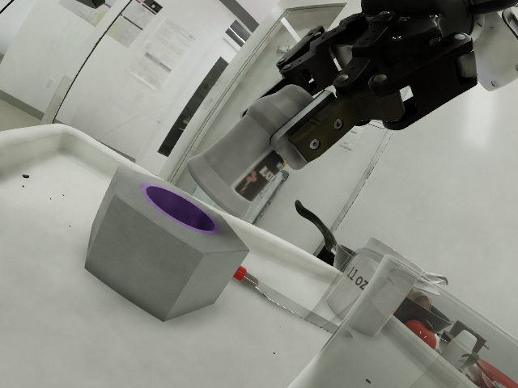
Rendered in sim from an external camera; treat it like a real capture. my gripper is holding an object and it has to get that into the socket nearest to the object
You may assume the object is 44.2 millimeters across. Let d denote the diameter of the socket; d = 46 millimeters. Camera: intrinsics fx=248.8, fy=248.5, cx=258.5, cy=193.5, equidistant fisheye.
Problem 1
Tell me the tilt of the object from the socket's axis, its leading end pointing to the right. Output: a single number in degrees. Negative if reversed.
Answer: -13
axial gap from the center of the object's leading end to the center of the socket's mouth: 19.8 mm
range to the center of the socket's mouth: 14.5 cm
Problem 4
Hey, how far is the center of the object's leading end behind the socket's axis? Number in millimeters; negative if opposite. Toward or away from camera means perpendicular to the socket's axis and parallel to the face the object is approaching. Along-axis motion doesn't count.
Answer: -3.5
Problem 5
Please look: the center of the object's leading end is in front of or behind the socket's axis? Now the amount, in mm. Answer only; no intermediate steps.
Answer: 3.5 mm in front
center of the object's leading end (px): (215, 189)
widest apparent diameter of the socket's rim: 80 px
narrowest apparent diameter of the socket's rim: 22 px
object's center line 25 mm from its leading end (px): (247, 157)
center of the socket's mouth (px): (181, 207)
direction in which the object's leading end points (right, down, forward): [-0.72, 0.69, 0.10]
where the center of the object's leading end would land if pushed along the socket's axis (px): (197, 219)
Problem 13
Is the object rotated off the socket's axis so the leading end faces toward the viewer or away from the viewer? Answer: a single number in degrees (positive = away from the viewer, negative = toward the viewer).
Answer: 5
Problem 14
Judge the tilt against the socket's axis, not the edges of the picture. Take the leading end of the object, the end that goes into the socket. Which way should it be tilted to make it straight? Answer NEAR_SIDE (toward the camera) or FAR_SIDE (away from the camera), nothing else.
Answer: NEAR_SIDE
